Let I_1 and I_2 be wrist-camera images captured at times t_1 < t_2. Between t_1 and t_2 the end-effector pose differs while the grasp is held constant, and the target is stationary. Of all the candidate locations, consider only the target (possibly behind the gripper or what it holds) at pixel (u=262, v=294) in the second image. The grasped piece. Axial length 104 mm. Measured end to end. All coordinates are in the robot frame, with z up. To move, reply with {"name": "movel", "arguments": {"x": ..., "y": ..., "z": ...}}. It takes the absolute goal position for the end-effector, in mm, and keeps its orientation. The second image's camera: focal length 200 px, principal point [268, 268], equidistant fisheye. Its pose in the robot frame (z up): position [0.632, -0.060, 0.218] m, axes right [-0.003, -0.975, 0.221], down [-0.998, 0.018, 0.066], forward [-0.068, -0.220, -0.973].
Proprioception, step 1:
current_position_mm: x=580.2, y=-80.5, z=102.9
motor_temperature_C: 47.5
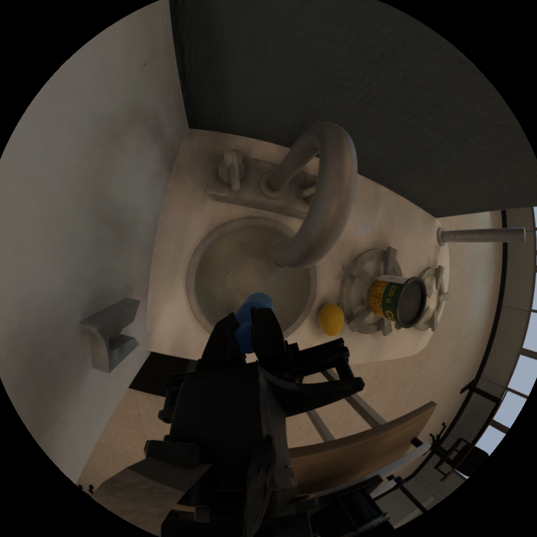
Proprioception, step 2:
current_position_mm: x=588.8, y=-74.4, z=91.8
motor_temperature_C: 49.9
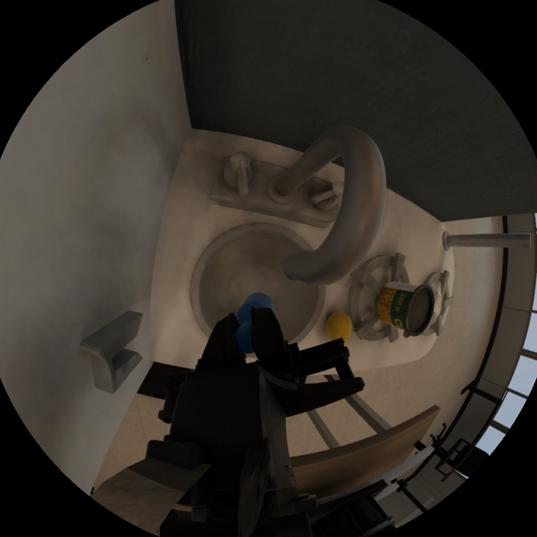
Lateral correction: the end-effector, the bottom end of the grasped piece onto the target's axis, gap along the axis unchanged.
{"name": "movel", "arguments": {"x": 601.1, "y": -79.7, "z": 91.8}}
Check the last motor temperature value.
49.9 C
